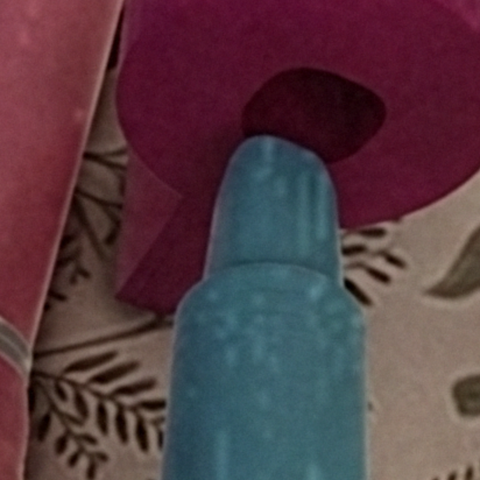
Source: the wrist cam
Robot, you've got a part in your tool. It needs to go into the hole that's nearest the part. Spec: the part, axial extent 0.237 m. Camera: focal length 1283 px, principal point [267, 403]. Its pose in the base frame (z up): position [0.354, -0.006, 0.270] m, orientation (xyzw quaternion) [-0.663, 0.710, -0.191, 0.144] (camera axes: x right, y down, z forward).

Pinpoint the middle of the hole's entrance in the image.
[312, 118]
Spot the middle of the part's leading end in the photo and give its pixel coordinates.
[276, 164]
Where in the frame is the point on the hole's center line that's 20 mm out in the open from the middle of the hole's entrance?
[311, 202]
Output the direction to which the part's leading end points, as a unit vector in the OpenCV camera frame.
[0.03, -0.85, 0.53]
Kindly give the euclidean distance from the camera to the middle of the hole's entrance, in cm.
25.4 cm
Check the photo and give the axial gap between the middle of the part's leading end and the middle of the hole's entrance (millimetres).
15.2
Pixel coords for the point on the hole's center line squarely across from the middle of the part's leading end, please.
[311, 182]
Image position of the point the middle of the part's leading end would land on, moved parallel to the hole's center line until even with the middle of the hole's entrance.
[278, 100]
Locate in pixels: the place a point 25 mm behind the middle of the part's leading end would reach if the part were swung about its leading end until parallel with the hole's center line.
[273, 278]
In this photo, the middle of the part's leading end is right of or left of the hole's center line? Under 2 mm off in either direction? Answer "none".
Left
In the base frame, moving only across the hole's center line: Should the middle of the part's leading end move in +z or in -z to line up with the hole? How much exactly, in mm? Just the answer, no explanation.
4.7 mm -z
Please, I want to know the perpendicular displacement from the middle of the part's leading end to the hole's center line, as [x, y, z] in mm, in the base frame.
[-0.7, -6.8, -4.7]
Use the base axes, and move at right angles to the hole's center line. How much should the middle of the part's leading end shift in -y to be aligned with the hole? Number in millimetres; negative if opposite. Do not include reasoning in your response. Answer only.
+6.8
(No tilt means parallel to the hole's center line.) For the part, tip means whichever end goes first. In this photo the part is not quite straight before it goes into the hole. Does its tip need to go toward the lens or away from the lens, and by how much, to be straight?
Toward the lens, 5°
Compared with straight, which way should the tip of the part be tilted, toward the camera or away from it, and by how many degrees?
Toward the camera, 5°
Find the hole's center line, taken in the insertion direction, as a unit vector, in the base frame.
[0.99, -0.11, 0.00]
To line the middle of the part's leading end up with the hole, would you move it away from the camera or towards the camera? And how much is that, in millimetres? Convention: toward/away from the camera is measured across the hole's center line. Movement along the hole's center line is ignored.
5.0 mm away
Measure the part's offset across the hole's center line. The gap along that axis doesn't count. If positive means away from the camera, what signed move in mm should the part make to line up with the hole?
+5.0 mm
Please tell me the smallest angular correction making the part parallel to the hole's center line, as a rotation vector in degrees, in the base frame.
[0, -4, 0]
